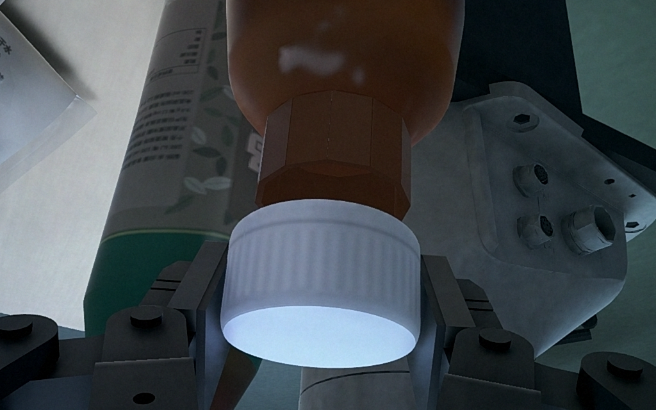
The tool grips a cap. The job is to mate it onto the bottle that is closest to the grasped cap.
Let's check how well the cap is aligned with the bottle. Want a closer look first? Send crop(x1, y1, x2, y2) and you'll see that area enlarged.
crop(190, 90, 510, 410)
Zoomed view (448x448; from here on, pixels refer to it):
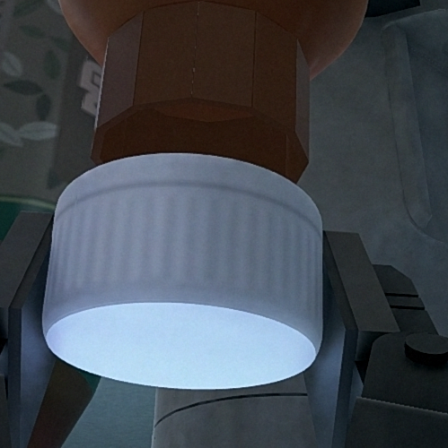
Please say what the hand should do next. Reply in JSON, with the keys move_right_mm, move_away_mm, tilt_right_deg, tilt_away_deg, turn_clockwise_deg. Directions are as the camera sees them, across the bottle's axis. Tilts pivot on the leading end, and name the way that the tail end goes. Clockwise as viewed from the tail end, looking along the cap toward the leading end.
{"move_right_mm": 0.8, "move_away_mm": 0.2, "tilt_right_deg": -1, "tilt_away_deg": -2, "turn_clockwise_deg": 0}
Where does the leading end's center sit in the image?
(189, 213)
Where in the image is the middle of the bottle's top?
(198, 160)
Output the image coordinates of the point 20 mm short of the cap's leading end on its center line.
(180, 344)
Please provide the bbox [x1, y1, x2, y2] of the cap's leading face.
[57, 149, 321, 265]
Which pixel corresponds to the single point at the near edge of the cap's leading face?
(193, 149)
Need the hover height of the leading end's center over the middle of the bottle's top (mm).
9.4 mm
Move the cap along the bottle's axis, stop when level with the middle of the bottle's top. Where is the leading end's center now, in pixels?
(193, 159)
